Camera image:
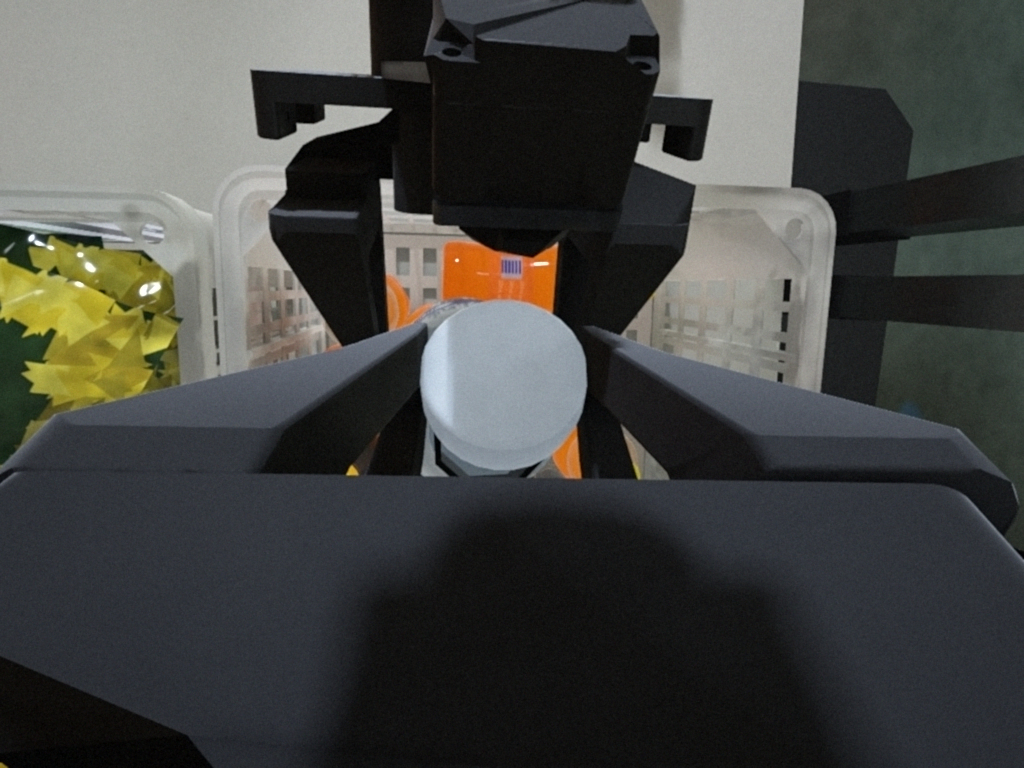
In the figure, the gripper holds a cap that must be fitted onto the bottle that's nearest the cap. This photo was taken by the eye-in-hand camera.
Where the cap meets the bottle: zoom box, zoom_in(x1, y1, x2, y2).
zoom_in(290, 200, 670, 580)
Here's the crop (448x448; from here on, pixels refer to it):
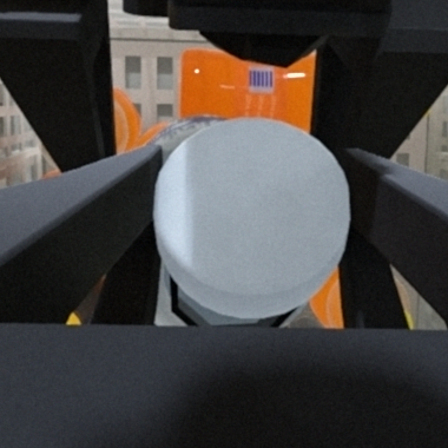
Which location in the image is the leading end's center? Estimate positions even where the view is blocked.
(250,231)
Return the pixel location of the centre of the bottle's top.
(235,281)
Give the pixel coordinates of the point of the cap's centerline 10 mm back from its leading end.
(252,203)
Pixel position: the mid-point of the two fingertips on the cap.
(251,182)
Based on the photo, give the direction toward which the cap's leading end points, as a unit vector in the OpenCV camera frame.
[-0.04, 0.43, 0.90]
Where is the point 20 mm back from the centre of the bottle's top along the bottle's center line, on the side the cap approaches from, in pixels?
(247,313)
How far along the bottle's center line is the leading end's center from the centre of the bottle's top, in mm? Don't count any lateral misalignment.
Can't tell exactly when looking along the axis: roughly 6 to 20 mm. A side view would settle it.
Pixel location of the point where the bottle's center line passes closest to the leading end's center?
(241,296)
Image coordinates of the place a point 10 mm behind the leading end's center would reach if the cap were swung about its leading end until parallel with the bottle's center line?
(258,242)
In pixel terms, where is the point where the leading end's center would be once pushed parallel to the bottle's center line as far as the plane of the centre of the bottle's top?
(244,221)
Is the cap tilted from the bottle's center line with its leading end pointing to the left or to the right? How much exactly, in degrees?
3.8 degrees right
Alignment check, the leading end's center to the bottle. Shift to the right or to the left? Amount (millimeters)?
2 mm left
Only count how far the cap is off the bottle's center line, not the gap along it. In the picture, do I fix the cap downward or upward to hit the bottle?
Fix it downward in the picture.
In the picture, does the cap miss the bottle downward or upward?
It misses upward in the picture.
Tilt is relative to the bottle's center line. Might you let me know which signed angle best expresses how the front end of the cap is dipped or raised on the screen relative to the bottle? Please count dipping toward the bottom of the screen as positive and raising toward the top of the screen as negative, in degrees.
+34.3°
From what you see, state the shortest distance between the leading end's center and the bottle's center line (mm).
11
